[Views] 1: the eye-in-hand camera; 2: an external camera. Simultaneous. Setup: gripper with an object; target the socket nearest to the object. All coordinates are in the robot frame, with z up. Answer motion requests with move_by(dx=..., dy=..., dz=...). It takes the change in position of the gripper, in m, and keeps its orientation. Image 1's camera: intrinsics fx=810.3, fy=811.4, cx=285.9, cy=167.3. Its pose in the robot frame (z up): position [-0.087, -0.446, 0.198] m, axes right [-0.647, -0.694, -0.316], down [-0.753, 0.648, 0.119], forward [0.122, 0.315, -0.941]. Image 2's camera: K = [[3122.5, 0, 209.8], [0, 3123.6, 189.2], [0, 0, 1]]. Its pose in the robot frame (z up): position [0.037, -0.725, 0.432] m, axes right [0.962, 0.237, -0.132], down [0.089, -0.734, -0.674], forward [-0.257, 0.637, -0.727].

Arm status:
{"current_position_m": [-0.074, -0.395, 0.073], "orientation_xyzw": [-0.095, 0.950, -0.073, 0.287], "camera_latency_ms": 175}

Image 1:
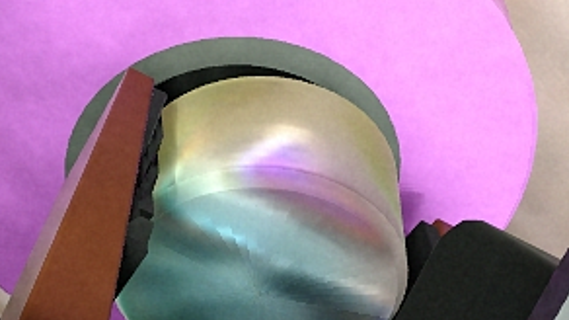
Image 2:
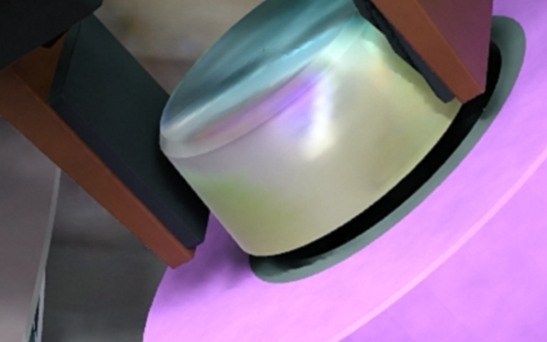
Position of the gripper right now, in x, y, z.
[-0.074, -0.395, 0.073]

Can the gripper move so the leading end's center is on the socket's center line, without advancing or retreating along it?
move_by(dx=0.002, dy=0.004, dz=0.001)

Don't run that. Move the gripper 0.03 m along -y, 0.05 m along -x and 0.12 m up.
move_by(dx=-0.050, dy=-0.030, dz=0.120)
